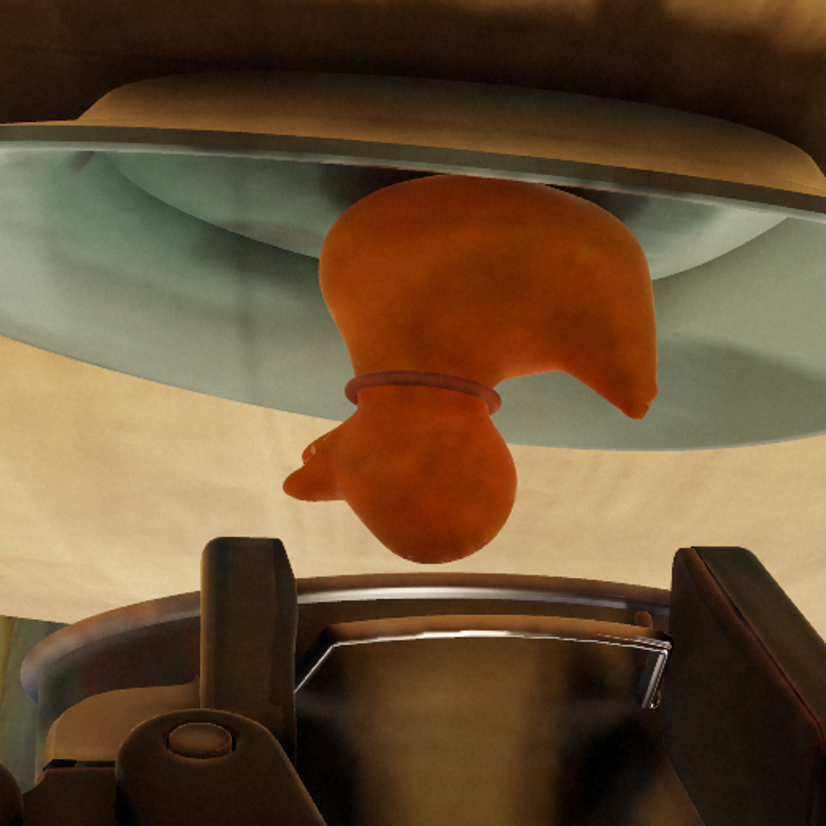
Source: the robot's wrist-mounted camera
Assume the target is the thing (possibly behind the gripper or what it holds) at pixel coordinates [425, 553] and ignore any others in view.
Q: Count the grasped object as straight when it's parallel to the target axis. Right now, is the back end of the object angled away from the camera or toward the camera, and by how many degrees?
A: Toward the camera, 7 degrees
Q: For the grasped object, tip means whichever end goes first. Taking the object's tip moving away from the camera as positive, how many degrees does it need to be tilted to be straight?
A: -7°
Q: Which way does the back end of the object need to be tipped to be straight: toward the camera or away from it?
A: The back end needs to be tipped away from the camera.
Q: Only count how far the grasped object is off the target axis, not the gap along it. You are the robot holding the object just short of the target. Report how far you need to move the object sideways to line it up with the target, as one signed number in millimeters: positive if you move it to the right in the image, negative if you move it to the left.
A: +1 mm
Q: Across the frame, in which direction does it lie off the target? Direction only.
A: left
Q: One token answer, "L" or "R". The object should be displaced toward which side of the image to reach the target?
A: R
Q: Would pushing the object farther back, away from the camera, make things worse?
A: No
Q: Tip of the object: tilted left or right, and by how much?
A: Left by 8°
